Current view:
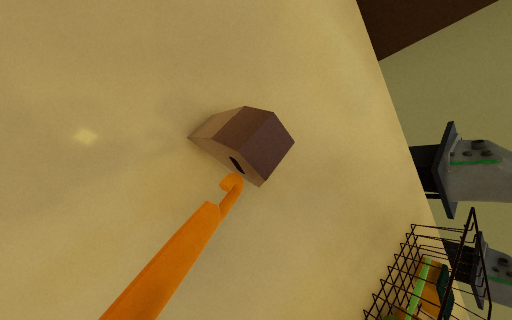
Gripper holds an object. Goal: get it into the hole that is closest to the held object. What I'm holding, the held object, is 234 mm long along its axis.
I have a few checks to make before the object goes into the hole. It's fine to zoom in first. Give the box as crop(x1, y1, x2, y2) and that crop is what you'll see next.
crop(120, 110, 300, 290)
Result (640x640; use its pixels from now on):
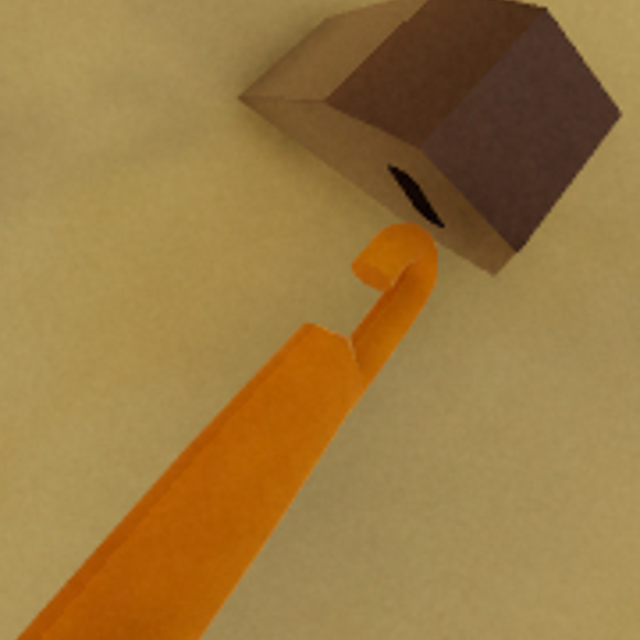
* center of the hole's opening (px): [416, 197]
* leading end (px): [427, 240]
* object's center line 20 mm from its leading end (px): [354, 333]
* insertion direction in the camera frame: [0.60, -0.72, 0.34]
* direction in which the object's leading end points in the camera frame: [0.44, -0.58, 0.69]
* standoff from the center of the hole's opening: 5.4 mm
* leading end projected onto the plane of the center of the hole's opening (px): [447, 215]
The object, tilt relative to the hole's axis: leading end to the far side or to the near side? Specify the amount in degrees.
far side, 23 degrees
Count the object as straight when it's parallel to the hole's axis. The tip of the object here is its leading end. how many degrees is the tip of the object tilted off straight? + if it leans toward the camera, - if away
-23°
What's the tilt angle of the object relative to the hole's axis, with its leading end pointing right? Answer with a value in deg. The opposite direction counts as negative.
-1
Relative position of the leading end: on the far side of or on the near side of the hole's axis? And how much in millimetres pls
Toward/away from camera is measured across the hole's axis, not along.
Hard to tell from this view: somewhere between 9.0 mm to the near side and 3.0 mm to the far side. I'd look again from closer, or from another side.
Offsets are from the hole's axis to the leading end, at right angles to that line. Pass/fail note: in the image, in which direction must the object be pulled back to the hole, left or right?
Left
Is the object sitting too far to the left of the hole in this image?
No
